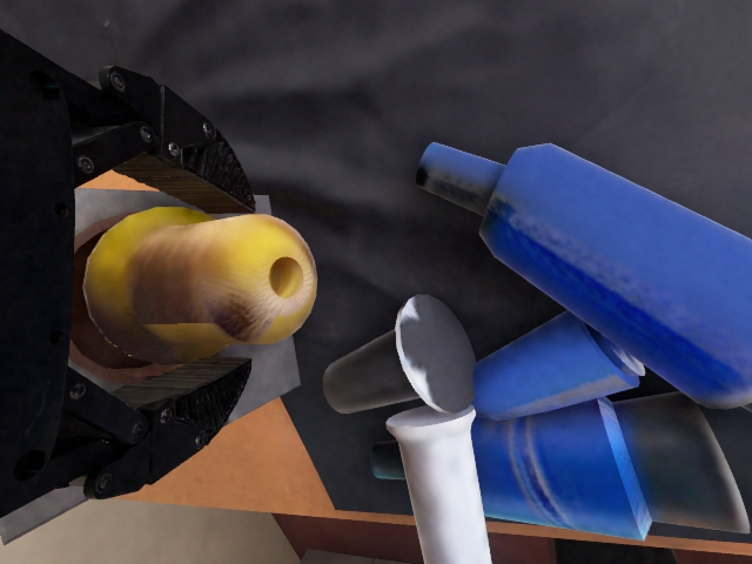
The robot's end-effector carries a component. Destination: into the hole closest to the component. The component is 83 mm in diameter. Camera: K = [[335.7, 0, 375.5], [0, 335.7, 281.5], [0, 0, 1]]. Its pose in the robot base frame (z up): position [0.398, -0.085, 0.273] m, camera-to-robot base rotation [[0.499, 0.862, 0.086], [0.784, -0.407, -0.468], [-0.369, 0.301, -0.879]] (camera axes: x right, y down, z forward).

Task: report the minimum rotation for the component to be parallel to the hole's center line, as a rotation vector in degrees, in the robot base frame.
[-1, 0, 0]

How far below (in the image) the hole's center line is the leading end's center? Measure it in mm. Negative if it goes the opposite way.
-5.6

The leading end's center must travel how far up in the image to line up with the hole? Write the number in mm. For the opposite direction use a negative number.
-5.6

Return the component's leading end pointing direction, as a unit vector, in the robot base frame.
[-0.30, -0.92, -0.24]

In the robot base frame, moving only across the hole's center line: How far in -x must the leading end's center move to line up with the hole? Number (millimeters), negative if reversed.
-2.9

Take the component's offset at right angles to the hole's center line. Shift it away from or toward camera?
Toward

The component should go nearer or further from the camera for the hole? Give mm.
Nearer, 6.4 mm.

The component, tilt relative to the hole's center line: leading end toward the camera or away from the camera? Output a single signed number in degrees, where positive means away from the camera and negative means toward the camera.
1

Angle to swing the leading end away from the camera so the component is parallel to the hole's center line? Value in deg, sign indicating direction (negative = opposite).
-1
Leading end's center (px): (183, 285)
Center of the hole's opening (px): (162, 297)
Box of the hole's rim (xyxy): [57, 219, 234, 376]
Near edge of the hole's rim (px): (56, 305)
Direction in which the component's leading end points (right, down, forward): [-0.79, 0.04, 0.61]
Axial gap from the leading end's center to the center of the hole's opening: 11.3 mm
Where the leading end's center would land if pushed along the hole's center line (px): (174, 286)
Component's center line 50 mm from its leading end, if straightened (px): (233, 281)
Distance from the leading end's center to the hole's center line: 8.5 mm
